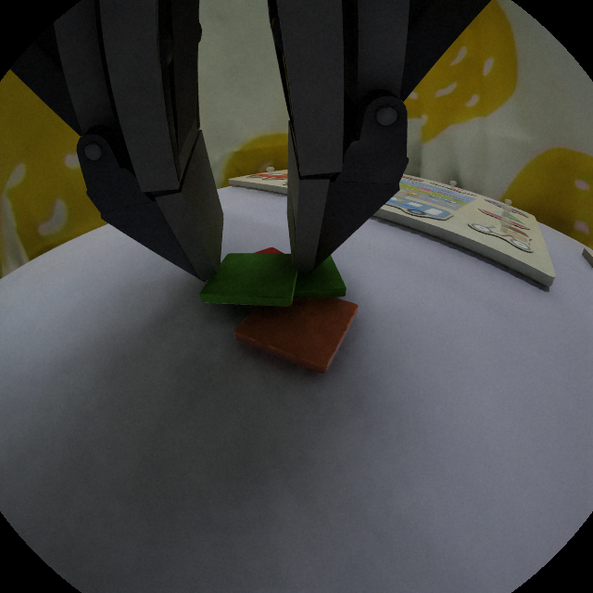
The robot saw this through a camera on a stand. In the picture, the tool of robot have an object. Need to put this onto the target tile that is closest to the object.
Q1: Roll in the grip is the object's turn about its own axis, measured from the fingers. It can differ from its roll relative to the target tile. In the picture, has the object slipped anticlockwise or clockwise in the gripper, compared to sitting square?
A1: clockwise
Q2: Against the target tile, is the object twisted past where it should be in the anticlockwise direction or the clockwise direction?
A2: clockwise
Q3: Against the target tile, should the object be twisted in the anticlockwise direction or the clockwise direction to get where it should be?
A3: anticlockwise
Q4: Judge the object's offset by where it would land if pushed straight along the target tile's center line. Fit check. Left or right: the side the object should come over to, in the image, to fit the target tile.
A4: Right
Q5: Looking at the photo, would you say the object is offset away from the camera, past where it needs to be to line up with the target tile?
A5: No
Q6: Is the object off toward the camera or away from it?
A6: toward
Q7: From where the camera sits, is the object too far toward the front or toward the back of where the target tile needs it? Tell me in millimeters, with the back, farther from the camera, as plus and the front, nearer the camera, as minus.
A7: -5.2 mm
